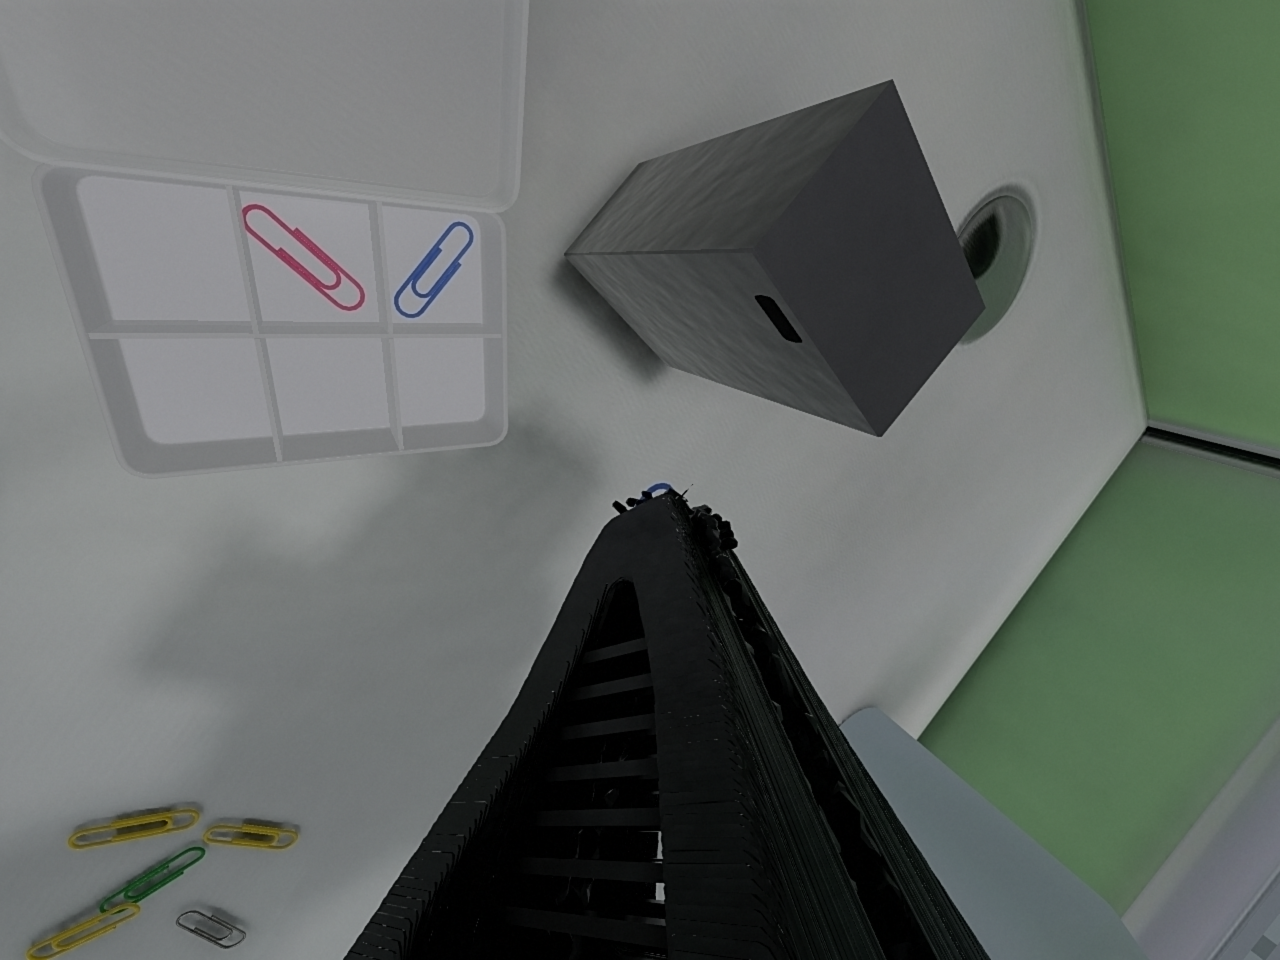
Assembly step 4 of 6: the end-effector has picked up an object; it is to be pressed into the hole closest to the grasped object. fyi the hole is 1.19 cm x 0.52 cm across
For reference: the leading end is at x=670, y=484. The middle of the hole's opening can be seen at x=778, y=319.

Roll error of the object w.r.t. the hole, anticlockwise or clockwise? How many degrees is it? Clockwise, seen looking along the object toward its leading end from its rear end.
clockwise, 10 degrees
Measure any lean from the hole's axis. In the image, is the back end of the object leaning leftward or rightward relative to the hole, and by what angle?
Rightward, 4°
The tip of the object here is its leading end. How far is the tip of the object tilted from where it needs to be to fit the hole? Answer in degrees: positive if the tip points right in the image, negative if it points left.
-4°
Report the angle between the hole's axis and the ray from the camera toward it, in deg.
68 degrees
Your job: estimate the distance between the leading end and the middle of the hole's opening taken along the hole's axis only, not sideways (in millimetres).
34 mm
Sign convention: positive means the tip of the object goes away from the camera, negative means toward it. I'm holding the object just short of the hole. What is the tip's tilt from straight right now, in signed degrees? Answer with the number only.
-4
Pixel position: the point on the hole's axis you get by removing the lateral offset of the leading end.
x=654, y=471
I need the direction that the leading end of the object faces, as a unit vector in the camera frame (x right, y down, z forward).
[0.57, -0.82, -0.05]
